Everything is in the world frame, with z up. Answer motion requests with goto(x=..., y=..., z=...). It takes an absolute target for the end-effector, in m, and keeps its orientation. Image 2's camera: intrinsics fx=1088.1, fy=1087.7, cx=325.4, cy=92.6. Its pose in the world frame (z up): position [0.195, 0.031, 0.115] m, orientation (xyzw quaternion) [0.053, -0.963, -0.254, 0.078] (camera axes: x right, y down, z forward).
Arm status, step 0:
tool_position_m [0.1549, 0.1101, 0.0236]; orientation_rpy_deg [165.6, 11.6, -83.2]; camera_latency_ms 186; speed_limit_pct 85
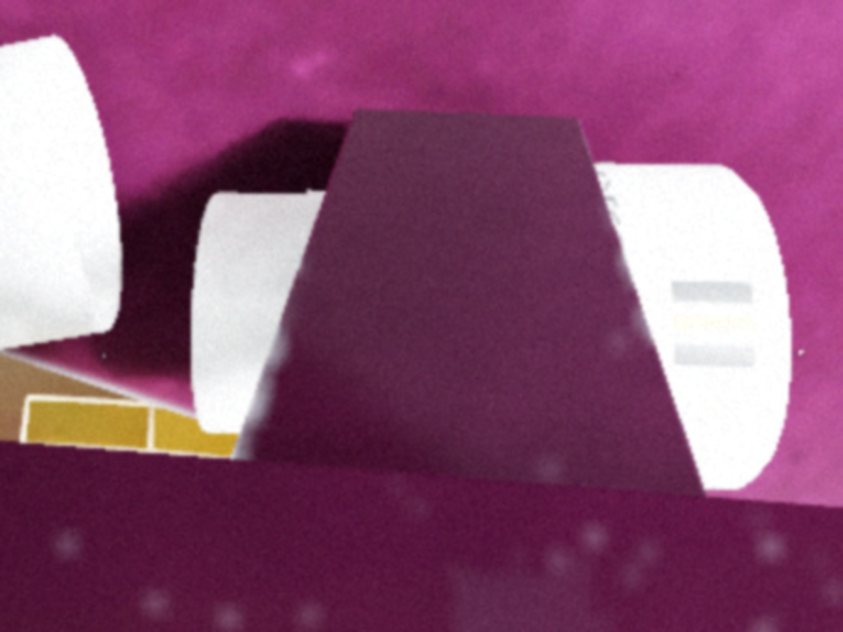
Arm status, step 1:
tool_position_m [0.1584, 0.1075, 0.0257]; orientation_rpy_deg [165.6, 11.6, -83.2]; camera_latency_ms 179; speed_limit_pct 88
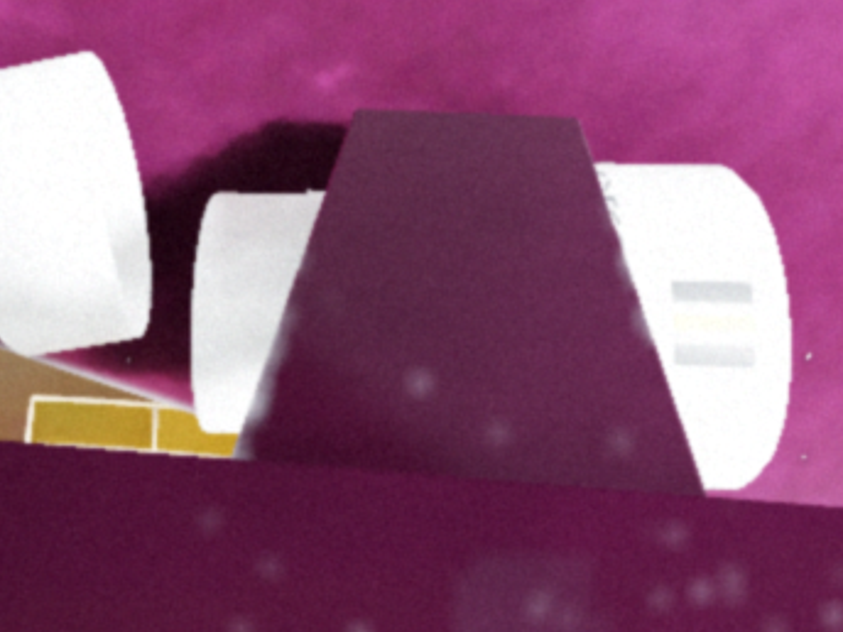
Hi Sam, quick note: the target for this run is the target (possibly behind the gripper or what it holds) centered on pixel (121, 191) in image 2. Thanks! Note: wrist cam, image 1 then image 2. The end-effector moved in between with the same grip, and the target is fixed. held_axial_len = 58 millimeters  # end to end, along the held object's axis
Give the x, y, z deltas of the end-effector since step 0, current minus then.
[0.0035, -0.0026, 0.0021]

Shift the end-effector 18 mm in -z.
goto(x=0.1584, y=0.1075, z=0.0077)
